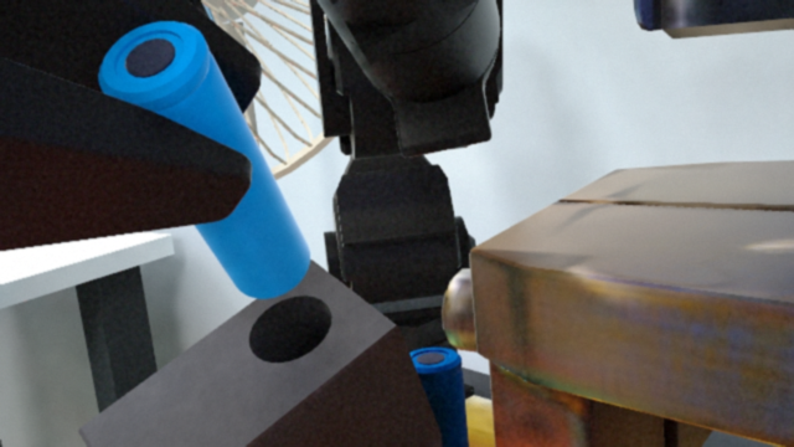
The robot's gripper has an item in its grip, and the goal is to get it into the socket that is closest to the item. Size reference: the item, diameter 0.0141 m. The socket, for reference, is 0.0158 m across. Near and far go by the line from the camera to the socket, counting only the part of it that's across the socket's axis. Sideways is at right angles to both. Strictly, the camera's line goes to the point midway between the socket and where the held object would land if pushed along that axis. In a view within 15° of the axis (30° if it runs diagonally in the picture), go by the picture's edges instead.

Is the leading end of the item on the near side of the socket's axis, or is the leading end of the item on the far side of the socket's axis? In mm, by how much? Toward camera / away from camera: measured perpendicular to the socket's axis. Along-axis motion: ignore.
far side, 1.3 mm
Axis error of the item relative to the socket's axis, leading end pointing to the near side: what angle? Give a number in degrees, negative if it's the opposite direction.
-15
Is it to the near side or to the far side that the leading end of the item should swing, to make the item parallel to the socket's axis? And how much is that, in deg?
near side, 15°
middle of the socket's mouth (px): (290, 328)
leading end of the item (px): (272, 265)
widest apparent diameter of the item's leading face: 83 px
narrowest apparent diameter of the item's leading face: 65 px
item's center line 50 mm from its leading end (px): (148, 55)
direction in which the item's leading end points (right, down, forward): [0.19, 0.56, 0.81]
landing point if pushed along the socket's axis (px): (298, 318)
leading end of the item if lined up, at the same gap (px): (262, 275)
